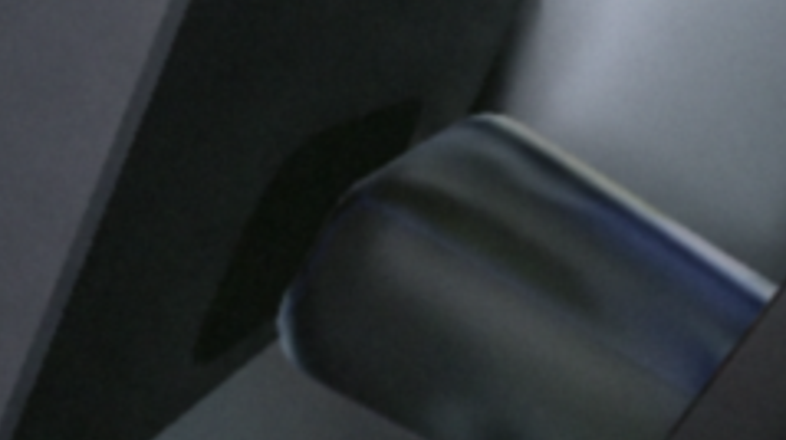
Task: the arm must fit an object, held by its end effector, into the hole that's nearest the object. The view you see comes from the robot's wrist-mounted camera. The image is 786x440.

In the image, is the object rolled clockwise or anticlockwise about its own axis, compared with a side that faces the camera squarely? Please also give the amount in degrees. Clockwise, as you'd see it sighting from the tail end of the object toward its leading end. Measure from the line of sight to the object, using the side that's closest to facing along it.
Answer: 30.2 degrees anticlockwise
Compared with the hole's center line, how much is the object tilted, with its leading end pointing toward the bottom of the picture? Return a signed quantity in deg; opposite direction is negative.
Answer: -5.3
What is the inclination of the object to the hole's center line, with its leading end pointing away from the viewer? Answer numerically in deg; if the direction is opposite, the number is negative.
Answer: 0.0
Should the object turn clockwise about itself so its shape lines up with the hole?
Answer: yes
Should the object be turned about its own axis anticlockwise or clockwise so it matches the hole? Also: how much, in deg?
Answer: 6.9 degrees clockwise
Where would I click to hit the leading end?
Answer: (374, 203)
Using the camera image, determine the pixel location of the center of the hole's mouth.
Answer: (326, 213)
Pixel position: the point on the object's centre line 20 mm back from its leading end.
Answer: (512, 285)
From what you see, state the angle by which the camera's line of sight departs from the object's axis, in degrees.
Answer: 78.4
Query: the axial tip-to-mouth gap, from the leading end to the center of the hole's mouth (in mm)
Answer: 3.7
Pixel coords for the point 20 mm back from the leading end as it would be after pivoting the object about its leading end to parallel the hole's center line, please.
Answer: (519, 273)
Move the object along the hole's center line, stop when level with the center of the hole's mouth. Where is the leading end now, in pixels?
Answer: (347, 190)
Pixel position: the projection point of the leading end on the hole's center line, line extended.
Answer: (355, 227)
